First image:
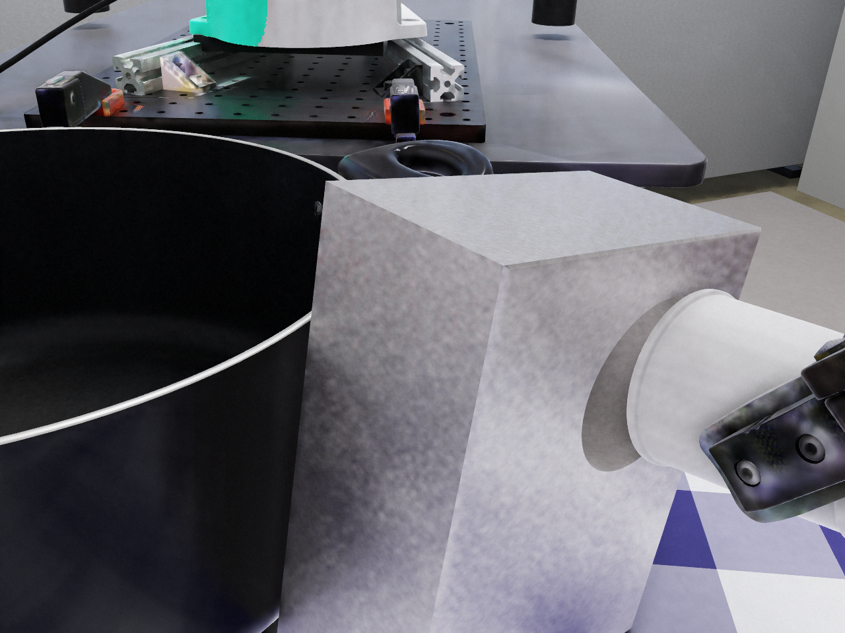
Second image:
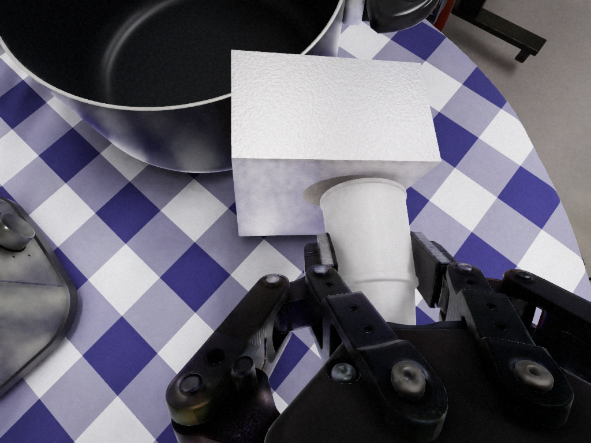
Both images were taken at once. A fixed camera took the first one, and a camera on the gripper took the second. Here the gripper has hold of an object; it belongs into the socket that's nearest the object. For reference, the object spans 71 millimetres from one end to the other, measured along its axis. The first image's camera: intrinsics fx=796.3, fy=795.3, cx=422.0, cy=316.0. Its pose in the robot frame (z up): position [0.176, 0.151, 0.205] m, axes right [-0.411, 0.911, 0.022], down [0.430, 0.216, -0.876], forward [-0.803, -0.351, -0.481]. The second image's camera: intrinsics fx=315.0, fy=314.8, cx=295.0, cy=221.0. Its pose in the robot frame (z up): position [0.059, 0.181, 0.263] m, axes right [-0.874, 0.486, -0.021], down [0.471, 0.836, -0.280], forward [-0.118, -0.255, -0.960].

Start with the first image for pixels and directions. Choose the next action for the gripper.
Tilt the object's back end 6° toward the bottom of the picture and 7° further from the camera, pivoting on its leading end. Shift the object 6 mm toward the bottom of the picture and 6 mm nearer to the camera. Then guide it straight in.
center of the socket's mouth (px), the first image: (647, 385)
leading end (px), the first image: (687, 377)
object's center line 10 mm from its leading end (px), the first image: (724, 390)
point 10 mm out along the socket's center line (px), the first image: (683, 404)
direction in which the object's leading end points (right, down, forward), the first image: [-0.61, -0.26, 0.75]
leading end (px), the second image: (362, 199)
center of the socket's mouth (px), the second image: (345, 192)
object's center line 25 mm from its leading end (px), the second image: (367, 242)
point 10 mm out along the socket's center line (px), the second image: (347, 209)
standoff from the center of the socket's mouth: 5 mm
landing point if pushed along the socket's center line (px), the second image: (361, 190)
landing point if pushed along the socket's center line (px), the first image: (669, 368)

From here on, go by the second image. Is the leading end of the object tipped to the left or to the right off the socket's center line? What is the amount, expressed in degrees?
0°
